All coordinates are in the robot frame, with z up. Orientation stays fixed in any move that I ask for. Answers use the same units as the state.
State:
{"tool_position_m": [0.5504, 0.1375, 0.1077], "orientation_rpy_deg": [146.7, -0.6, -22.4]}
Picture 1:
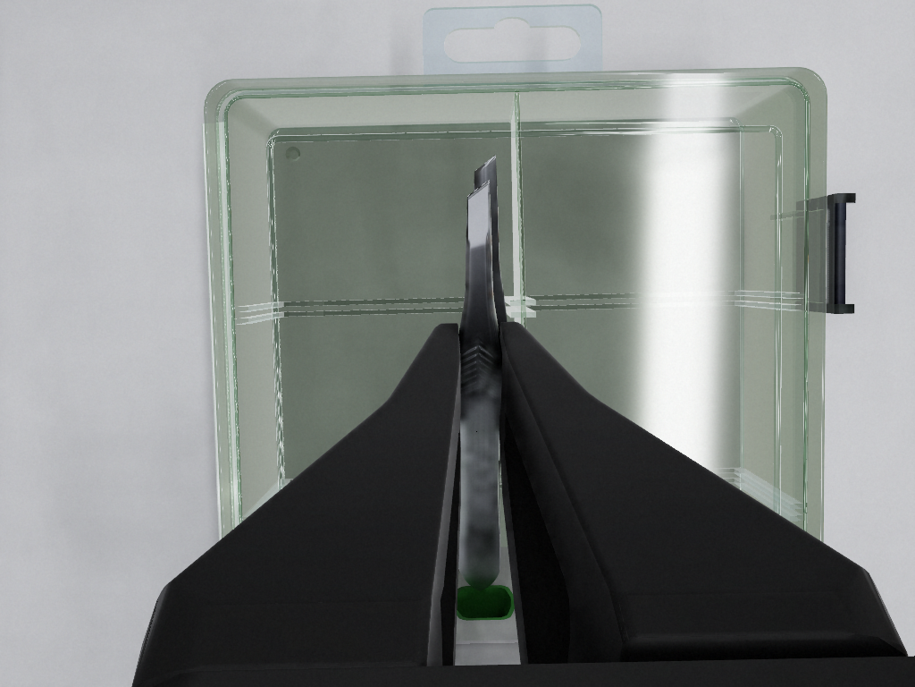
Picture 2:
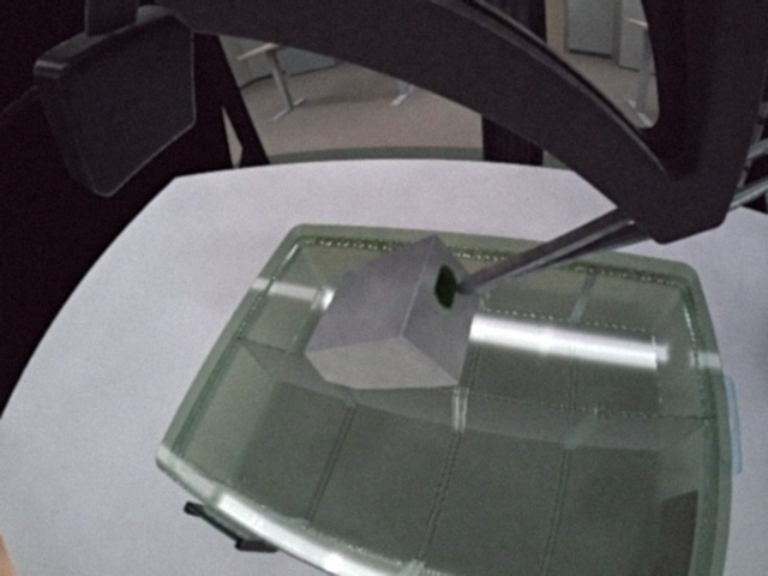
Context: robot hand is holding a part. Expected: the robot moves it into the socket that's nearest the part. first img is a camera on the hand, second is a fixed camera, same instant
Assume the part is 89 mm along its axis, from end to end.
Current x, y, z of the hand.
[0.5504, 0.1375, 0.1077]

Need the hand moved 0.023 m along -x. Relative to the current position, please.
[-0.0230, 0.0000, 0.0000]
